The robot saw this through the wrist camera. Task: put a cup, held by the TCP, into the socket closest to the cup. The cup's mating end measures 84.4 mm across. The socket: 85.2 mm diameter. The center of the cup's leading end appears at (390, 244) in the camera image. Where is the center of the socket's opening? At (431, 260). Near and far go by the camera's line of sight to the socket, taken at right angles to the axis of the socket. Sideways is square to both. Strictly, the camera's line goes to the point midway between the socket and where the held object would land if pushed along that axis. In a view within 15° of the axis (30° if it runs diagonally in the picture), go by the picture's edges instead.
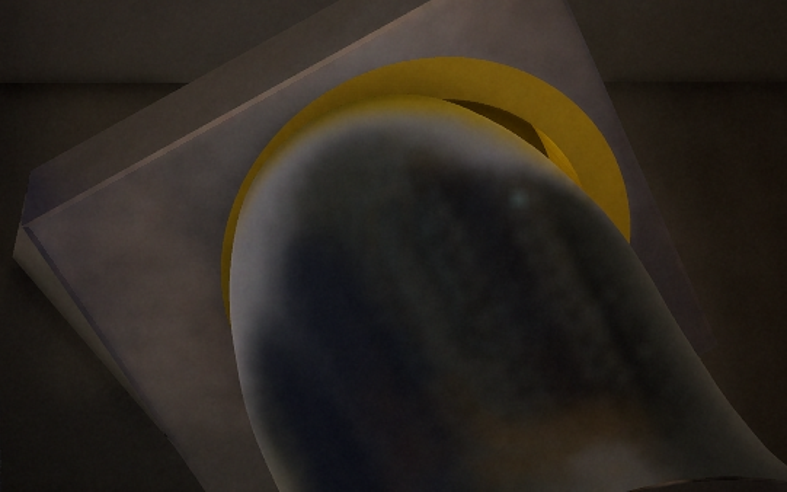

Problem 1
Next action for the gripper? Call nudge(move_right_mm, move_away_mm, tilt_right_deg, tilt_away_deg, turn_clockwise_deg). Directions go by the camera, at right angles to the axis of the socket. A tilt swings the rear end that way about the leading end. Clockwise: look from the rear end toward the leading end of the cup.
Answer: nudge(6.8, 10.7, 0, 1, 0)
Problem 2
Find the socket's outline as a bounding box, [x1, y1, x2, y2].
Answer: [263, 99, 590, 408]
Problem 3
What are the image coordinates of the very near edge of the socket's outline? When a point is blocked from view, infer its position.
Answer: (353, 124)
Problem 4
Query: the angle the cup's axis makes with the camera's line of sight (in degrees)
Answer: 26.7
